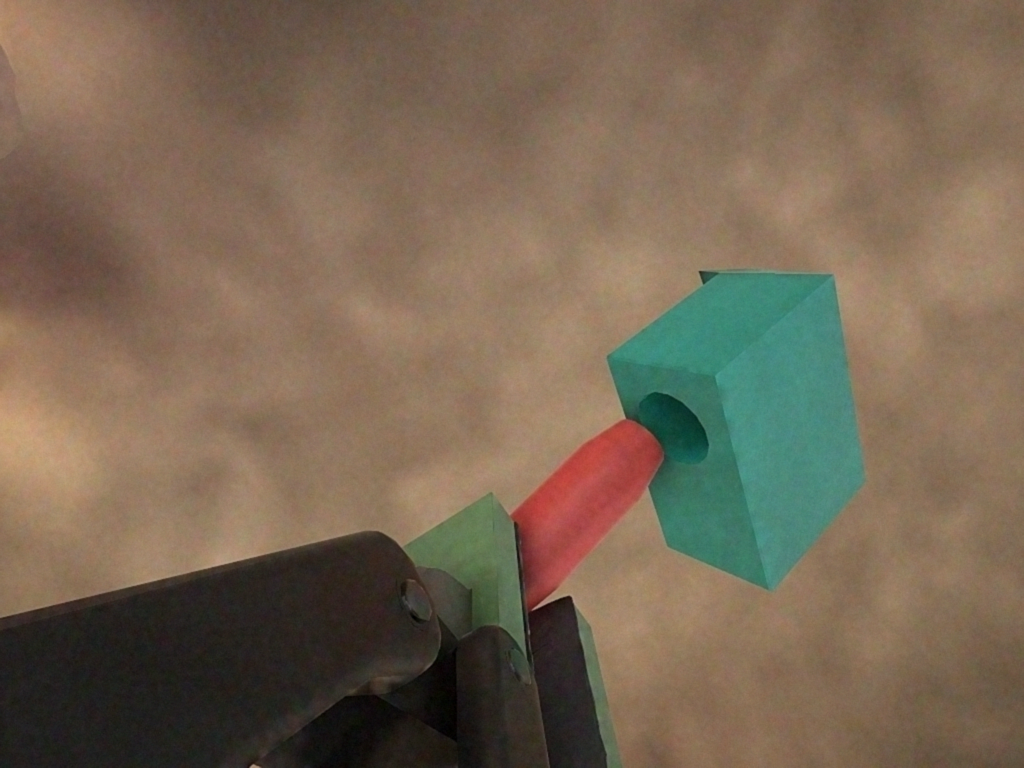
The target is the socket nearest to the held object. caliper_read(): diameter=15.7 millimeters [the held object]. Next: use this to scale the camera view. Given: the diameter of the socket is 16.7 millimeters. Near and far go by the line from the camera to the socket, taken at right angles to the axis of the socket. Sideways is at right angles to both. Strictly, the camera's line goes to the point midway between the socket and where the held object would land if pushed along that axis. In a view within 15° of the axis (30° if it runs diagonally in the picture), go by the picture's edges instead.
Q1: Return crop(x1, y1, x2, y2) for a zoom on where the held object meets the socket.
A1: crop(390, 260, 700, 570)
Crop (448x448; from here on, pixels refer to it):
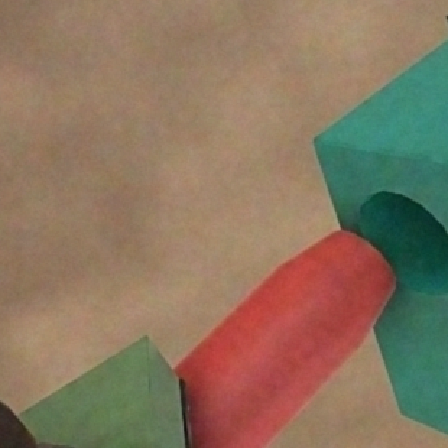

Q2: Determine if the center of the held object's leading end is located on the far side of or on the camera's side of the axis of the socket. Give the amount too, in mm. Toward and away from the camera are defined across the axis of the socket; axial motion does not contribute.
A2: 8.0 mm to the far side

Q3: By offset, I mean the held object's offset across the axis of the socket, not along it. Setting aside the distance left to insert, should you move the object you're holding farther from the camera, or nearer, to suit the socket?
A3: Nearer

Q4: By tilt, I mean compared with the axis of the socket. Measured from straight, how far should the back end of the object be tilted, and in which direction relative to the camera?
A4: 7°, toward the camera

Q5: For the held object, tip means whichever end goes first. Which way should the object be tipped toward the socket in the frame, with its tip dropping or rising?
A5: dropping

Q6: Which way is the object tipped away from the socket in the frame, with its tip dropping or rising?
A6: rising
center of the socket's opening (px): [407, 244]
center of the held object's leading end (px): [362, 261]
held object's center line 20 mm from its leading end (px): [269, 357]
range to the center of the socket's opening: 13.7 cm
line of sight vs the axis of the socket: 55°
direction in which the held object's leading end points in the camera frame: [0.70, -0.62, 0.37]
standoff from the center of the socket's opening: 2.3 mm
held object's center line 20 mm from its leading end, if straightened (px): [266, 343]
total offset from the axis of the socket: 8.3 mm
